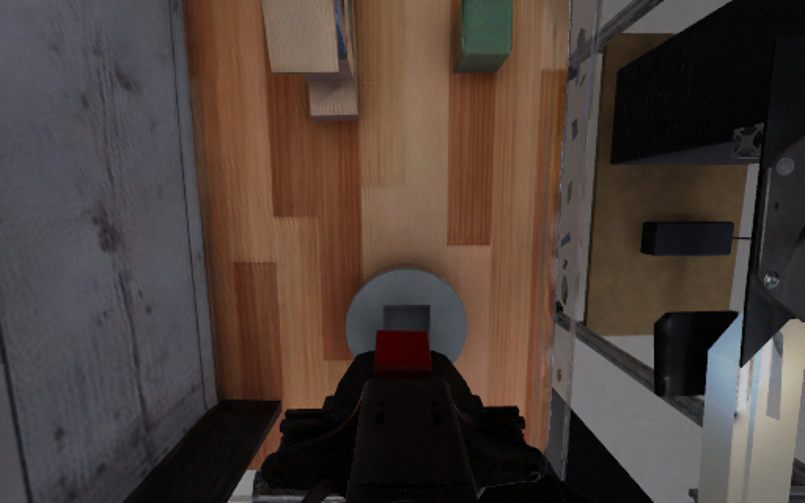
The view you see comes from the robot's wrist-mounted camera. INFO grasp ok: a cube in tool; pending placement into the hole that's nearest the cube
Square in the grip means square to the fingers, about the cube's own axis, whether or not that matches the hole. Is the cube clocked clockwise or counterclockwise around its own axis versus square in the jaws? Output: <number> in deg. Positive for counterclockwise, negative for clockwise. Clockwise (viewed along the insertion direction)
-2

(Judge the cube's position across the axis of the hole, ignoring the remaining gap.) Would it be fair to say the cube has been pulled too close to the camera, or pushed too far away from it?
pushed

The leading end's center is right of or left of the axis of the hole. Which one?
left

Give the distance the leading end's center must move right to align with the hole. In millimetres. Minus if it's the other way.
4

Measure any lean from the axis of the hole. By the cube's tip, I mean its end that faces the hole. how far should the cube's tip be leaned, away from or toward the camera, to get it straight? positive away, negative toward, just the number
+18°

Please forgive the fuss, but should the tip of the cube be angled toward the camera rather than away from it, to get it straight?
No

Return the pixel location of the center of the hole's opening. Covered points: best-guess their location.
(406, 329)

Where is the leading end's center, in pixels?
(401, 349)

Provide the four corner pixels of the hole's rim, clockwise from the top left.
(382, 305), (430, 304), (429, 352), (383, 352)

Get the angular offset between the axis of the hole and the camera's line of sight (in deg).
21

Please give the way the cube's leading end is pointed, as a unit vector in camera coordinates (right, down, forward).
[-0.01, -0.43, 0.90]

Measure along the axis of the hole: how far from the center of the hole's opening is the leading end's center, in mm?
Can't tell exactly at this size: roughly 9 to 33 mm. A closer look would help.

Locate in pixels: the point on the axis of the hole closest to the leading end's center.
(408, 346)

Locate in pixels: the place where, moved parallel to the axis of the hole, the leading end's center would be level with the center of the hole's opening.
(400, 331)

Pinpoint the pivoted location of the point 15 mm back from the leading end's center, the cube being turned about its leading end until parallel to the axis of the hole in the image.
(401, 362)
